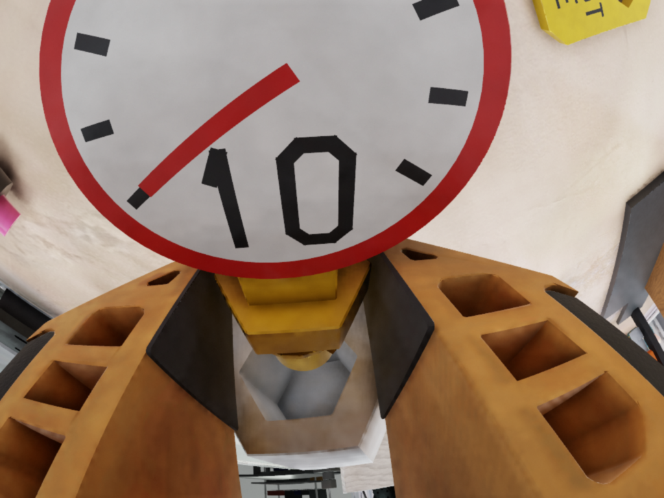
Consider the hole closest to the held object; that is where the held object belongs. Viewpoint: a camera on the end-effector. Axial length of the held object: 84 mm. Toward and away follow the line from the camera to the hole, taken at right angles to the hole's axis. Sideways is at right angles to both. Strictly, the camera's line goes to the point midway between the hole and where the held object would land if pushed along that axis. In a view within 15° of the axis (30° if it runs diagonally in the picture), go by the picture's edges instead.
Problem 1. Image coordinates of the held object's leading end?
(304, 346)
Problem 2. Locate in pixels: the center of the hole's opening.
(295, 365)
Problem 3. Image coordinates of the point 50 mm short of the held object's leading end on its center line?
(275, 156)
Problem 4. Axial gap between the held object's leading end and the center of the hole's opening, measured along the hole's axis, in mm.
6 mm
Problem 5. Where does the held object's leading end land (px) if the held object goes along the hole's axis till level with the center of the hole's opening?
(309, 355)
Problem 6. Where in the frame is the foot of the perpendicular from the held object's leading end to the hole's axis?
(289, 356)
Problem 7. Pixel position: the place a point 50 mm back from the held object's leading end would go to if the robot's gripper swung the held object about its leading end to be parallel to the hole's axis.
(211, 164)
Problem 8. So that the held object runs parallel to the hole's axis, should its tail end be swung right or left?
Left
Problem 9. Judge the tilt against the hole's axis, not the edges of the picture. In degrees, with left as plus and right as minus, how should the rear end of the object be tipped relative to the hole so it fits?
+8°
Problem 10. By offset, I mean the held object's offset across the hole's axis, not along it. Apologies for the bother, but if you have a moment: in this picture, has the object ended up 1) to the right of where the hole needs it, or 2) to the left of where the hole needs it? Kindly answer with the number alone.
1
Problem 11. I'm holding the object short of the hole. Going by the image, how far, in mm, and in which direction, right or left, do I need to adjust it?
5 mm, left
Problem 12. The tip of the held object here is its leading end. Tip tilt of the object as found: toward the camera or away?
As found, the tip is tilted 6° away from the camera.
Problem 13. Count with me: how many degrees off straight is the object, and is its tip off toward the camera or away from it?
6 degrees, away from the camera.
